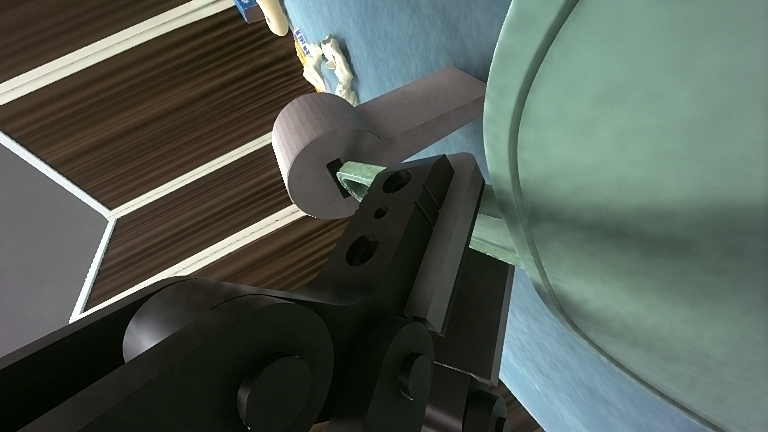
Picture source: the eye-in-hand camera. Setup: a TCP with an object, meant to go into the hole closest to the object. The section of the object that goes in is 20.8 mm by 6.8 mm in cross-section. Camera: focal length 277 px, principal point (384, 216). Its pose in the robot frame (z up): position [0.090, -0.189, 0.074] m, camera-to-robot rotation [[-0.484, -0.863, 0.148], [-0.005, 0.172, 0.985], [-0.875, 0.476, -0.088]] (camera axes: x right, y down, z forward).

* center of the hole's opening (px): (343, 179)
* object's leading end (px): (347, 180)
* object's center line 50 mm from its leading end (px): (430, 205)
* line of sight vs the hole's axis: 40°
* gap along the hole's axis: 3.7 mm
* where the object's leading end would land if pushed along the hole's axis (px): (345, 176)
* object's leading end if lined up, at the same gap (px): (346, 183)
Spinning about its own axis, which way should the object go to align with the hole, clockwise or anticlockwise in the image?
It should go clockwise.
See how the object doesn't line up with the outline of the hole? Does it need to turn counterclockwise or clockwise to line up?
clockwise
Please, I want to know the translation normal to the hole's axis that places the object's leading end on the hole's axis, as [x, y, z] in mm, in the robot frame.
[-0.5, 0.8, 1.3]
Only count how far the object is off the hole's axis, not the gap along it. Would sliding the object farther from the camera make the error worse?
No
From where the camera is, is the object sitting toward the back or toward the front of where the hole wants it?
front
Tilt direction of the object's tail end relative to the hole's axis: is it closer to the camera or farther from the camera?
closer
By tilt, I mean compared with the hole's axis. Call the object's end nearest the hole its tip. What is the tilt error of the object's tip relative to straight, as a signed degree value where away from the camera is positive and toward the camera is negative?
+18°
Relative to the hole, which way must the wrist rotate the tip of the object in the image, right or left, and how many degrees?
Right, 20 degrees
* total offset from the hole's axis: 1.6 mm
